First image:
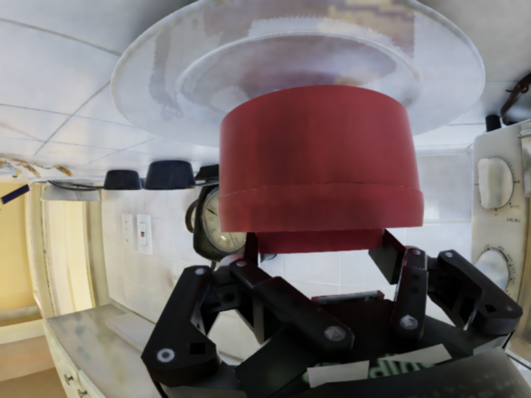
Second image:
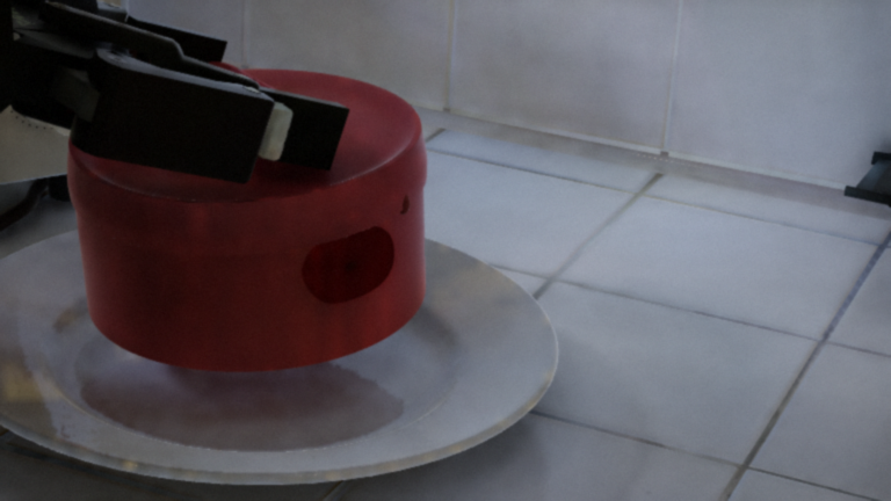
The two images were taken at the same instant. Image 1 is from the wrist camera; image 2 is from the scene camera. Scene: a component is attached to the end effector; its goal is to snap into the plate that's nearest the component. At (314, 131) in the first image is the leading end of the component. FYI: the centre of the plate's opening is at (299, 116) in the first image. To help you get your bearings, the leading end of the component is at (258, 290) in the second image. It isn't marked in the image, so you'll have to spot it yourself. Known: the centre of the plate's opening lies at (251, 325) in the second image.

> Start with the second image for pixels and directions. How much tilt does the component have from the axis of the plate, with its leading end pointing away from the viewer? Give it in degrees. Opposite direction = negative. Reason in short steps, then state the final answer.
If it were straight, the component would be seen about 66° from end-on
It's seen about 63° from end-on
Its rear end leans 66 - 63 = 3° toward the viewer, so its leading end points away from the viewer
So: 3

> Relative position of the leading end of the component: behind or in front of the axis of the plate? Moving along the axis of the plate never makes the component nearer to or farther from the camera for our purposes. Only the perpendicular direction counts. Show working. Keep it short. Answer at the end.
The second image: leading end at (258, 290), plate at (251, 325)
The first image: leading end at (314, 131), plate at (299, 116)
Let g be the gap along the axis, d the offset away from the second image's camera, and s the offset to the right in the second image
s ≈ 2.0 mm
In the second image it looks 12.4 mm out along the axis: 0.9 g + 0.43 d = 12.4
In the first image it looks 9.1 mm across the axis (right is positive): 0.78 d - 0.63 s = 9.1
Solving: g = 7.4 mm, d = 13.3 mm
So: Behind
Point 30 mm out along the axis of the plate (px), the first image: (301, 165)
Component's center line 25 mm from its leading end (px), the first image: (317, 170)
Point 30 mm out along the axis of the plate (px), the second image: (253, 246)
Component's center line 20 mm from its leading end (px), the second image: (254, 239)
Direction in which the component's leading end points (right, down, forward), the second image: [0.02, 0.90, 0.44]
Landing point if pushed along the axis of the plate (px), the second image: (257, 309)
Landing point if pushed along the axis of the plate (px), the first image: (313, 120)
